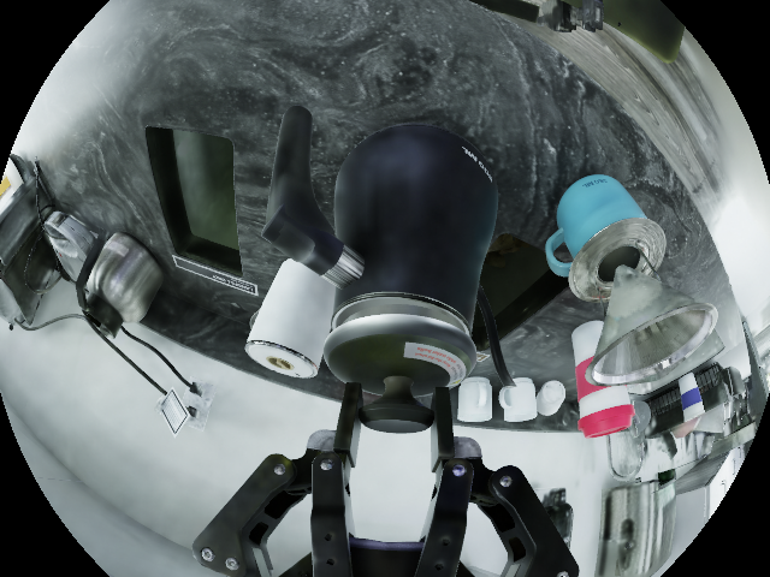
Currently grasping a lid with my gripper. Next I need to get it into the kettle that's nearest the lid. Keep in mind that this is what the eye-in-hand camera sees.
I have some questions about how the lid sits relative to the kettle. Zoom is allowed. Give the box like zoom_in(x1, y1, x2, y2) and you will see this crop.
zoom_in(300, 240, 530, 470)
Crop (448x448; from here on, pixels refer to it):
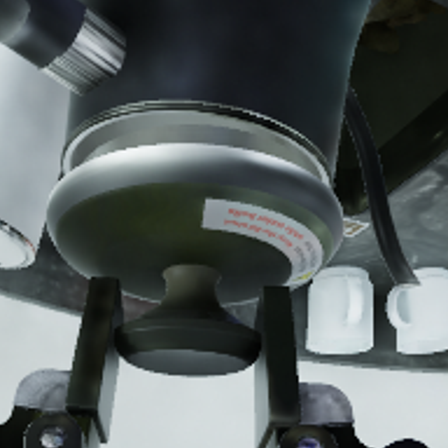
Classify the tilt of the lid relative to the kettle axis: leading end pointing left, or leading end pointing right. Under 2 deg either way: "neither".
left
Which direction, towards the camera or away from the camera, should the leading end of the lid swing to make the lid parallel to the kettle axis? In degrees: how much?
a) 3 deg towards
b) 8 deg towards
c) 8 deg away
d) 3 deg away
a
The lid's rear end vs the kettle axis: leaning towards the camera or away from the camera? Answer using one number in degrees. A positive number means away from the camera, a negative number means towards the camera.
-3
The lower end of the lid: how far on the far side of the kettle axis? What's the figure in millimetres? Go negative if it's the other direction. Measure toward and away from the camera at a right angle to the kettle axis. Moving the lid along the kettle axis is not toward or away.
-4
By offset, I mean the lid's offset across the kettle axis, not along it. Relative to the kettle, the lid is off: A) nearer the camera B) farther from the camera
A
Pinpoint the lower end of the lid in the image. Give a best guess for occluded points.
[196, 199]
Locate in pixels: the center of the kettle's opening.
[195, 192]
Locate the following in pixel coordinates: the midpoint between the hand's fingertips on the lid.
[190, 300]
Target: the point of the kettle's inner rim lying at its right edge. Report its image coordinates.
[320, 206]
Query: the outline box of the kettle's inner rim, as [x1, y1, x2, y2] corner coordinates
[70, 114, 324, 245]
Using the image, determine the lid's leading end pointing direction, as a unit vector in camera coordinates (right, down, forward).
[0.07, -0.74, 0.67]
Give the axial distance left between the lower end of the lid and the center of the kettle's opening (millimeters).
4 mm
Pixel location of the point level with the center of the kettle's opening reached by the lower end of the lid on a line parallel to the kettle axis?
[197, 187]
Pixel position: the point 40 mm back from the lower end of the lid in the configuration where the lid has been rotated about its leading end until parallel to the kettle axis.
[177, 336]
